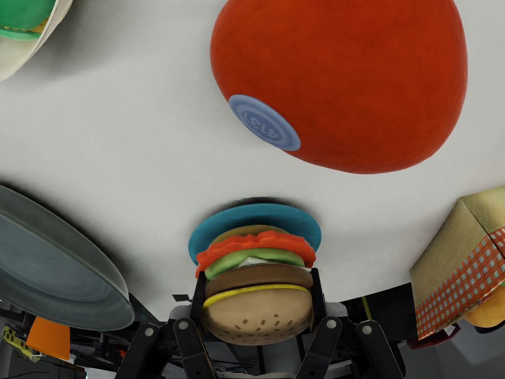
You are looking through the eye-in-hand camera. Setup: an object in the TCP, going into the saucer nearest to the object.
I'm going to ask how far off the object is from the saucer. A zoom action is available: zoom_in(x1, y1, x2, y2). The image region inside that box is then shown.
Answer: zoom_in(140, 139, 380, 379)
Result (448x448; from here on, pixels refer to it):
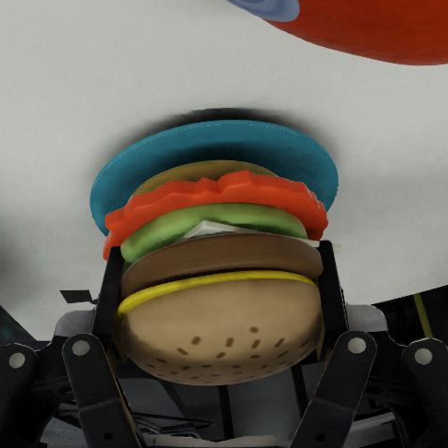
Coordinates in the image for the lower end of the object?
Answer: [208, 205]
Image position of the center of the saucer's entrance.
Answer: [218, 208]
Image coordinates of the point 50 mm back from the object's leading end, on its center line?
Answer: [223, 332]
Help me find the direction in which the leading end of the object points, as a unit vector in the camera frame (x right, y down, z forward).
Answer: [-0.10, -0.69, 0.72]
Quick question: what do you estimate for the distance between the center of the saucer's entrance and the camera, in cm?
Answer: 18.5 cm
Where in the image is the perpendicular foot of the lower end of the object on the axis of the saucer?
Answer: [219, 214]
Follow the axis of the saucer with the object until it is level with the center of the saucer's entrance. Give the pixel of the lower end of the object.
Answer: [207, 198]
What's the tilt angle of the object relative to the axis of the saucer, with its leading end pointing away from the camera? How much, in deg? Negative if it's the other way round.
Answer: -1
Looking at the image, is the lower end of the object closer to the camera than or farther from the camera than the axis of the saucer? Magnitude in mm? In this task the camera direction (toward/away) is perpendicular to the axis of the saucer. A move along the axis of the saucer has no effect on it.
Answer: closer, 8 mm
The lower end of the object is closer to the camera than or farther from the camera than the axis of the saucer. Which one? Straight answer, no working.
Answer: closer
